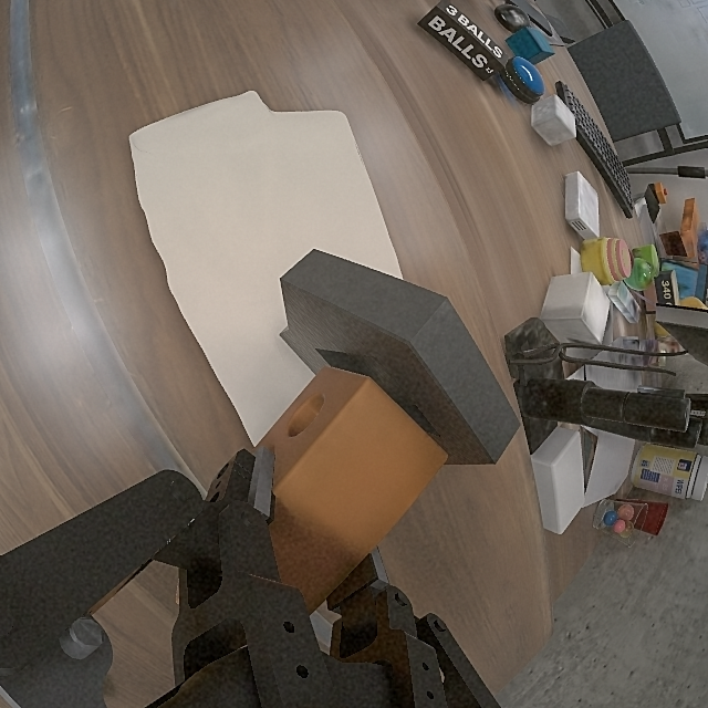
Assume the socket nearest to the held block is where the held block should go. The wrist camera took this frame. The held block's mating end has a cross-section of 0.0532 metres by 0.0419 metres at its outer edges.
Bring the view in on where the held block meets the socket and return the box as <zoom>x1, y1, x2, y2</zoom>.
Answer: <zoom>250, 270, 660, 680</zoom>
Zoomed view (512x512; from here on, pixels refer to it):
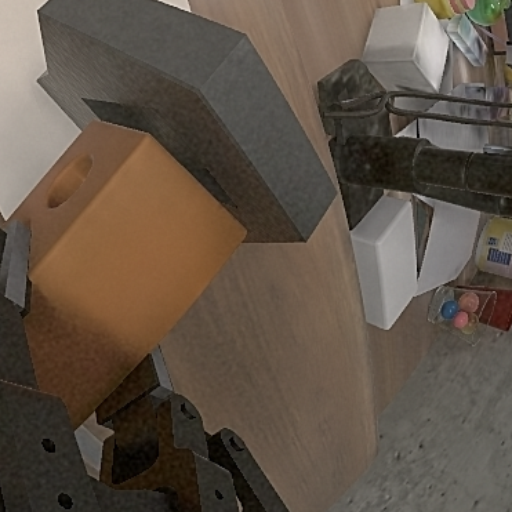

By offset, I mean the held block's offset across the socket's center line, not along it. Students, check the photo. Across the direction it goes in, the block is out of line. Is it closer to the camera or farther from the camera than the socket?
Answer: Closer

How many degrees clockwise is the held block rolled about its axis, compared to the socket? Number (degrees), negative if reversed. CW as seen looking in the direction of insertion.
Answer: -7

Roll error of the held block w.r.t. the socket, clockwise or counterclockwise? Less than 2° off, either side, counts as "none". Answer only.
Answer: counterclockwise

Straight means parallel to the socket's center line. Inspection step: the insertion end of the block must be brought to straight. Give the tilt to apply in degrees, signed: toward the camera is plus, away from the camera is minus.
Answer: -5°

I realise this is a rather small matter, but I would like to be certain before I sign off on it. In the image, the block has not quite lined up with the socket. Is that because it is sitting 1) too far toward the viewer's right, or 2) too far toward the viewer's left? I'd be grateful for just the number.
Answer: 1
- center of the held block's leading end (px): (163, 168)
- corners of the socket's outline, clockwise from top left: (80, 97), (158, 108), (238, 208), (148, 173)
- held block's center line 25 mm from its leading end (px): (109, 231)
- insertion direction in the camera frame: [0.65, -0.70, 0.29]
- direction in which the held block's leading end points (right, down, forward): [0.65, -0.73, 0.20]
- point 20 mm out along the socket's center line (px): (113, 193)
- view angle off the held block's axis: 82°
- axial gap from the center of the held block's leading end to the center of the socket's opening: 5.6 mm
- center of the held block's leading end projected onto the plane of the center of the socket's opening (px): (174, 155)
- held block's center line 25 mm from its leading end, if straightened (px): (109, 231)
